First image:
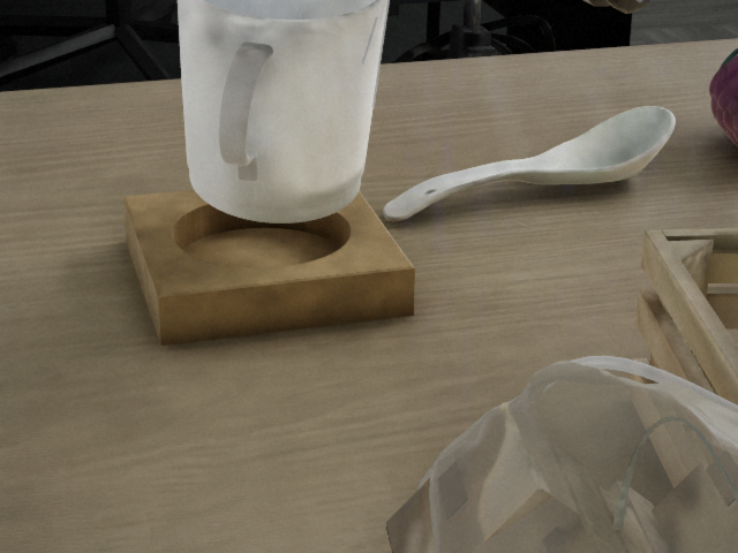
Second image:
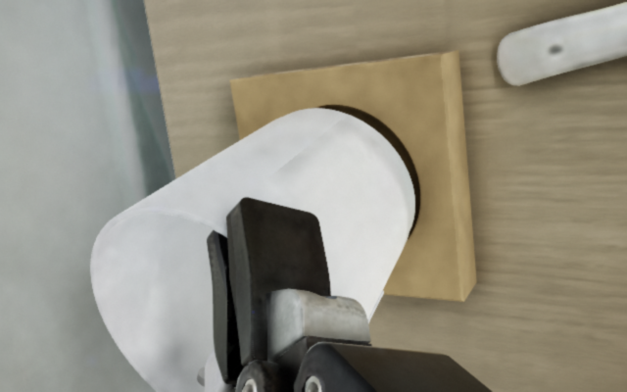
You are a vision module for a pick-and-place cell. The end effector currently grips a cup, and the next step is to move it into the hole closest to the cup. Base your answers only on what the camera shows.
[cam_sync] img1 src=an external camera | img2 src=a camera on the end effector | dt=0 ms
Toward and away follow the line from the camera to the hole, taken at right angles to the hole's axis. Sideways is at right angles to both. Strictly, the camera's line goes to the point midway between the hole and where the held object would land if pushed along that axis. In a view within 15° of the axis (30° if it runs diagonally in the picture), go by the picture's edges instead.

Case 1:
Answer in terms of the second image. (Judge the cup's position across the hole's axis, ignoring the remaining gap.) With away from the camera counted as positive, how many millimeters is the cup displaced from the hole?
-8 mm
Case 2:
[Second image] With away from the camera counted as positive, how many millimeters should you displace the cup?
8 mm
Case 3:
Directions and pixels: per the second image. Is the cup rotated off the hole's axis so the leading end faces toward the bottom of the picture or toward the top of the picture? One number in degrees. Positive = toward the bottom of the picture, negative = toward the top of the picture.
-10
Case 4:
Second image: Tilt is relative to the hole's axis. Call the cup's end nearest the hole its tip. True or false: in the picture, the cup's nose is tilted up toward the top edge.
True
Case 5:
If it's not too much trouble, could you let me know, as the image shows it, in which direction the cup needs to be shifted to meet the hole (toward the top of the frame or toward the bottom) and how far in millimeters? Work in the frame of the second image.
Toward the bottom of the frame, 1 mm
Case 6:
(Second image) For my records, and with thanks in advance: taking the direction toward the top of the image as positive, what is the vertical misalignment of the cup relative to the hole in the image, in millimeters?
+1 mm
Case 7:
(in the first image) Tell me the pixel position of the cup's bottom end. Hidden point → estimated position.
(275, 177)
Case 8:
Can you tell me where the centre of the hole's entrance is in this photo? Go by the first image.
(261, 230)
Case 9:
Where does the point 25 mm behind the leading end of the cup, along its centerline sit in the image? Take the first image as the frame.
(277, 119)
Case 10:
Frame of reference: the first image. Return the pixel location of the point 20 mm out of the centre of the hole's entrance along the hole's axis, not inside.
(260, 181)
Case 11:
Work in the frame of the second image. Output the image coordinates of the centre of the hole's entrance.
(340, 187)
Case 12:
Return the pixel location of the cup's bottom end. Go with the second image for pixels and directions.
(331, 190)
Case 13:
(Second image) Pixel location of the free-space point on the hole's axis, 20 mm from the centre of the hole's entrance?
(316, 201)
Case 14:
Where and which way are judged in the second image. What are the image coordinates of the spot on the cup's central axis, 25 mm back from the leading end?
(300, 222)
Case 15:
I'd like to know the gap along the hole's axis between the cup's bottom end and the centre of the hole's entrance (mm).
19
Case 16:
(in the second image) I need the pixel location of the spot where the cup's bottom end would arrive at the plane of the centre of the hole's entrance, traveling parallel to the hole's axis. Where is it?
(353, 177)
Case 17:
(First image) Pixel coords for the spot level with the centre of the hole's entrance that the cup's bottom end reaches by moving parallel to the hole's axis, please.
(276, 224)
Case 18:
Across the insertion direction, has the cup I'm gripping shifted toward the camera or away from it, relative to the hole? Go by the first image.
It has shifted away from the camera.
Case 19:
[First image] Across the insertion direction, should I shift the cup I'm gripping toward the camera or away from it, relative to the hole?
I should shift it toward the camera.
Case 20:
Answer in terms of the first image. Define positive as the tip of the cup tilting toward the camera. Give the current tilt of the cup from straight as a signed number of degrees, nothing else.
-10
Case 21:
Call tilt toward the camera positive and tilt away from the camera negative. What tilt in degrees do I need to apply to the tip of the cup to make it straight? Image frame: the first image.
+10°
